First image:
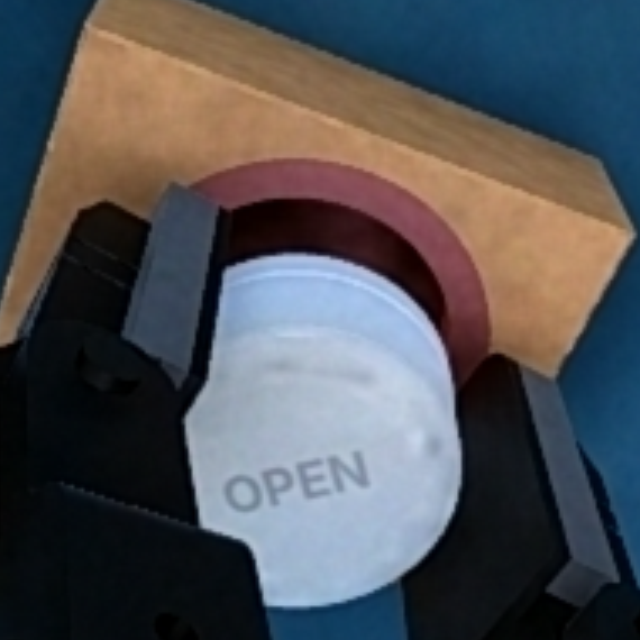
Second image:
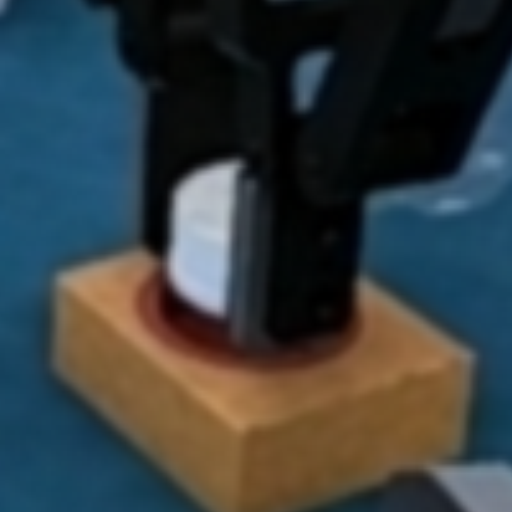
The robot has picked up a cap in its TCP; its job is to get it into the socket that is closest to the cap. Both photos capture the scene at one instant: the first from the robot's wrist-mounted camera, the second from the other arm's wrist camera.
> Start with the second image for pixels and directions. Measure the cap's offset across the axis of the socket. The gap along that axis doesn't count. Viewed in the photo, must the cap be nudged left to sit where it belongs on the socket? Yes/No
Yes
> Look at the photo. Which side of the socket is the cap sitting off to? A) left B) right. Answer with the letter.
B
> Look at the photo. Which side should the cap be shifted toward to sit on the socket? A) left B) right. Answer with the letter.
A
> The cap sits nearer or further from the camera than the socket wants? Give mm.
Further, 2.8 mm.
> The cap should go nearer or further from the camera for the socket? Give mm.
Nearer, 2.8 mm.
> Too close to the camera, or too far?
Too far.
